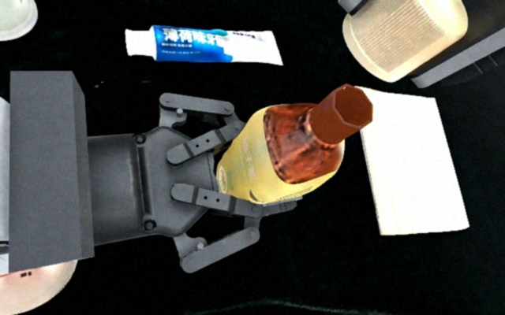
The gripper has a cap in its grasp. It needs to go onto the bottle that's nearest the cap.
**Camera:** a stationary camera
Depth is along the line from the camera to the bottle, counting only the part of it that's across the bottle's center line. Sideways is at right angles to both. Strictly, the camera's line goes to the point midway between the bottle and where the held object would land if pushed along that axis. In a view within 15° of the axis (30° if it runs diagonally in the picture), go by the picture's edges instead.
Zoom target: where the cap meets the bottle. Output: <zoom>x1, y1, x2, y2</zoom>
<zoom>260, 0, 480, 220</zoom>
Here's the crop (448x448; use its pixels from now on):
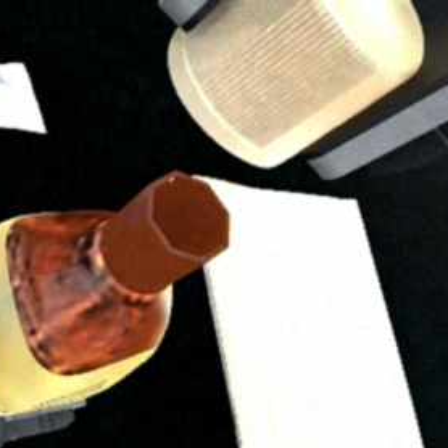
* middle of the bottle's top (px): (190, 216)
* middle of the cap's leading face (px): (228, 96)
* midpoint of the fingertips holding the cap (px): (287, 45)
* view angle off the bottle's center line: 47°
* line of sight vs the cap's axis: 63°
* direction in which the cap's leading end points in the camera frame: [-0.45, 0.30, 0.84]
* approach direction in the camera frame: [-0.31, 0.29, 0.90]
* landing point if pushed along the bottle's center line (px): (135, 181)
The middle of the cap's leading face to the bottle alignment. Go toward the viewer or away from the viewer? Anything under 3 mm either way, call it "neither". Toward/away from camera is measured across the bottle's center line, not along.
away
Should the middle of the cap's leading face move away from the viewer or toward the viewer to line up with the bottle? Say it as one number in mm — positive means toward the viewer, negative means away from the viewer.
-6.1
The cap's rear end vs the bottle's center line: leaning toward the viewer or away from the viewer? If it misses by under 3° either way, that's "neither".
away
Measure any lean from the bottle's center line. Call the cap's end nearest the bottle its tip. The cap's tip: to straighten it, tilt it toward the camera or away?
Away, by 7°.
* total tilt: 9°
